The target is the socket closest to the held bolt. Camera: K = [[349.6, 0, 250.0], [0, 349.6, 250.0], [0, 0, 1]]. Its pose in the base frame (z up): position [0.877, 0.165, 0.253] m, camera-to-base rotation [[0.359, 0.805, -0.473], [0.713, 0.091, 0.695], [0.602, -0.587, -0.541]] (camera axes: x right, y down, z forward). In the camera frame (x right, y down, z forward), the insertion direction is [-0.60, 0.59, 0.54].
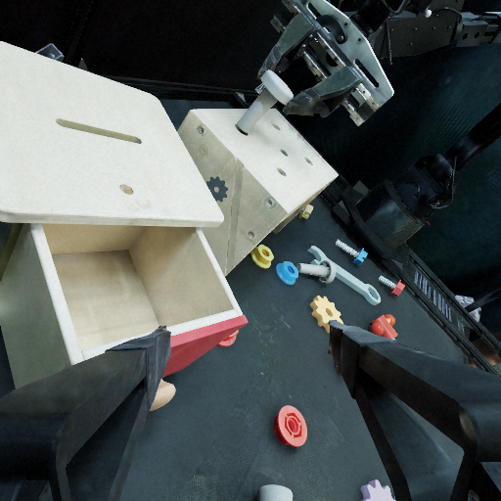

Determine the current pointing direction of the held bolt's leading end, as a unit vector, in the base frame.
[-0.01, -0.08, -1.00]

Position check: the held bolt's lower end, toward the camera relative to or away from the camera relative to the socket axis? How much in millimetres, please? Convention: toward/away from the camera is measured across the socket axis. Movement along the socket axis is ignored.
Can't tell exactly from this view: probably between 8.0 mm toward and 5.0 mm away. A closer look or another angle would help.

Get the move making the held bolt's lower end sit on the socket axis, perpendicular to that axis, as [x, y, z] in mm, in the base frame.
[-1.0, 2.1, 0.0]

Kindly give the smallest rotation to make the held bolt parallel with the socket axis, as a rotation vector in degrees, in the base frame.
[4, -1, 0]

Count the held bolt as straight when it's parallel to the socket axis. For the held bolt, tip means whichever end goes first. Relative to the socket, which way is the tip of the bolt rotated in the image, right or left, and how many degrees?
Left, 4 degrees

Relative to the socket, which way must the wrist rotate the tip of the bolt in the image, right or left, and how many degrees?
Right, 4 degrees
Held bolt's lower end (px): [242, 127]
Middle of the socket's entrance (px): [241, 129]
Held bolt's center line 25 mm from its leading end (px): [258, 108]
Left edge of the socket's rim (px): [235, 124]
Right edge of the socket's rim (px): [248, 135]
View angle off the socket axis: 70°
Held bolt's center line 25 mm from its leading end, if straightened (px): [257, 107]
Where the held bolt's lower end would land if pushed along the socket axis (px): [240, 129]
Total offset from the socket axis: 2.3 mm
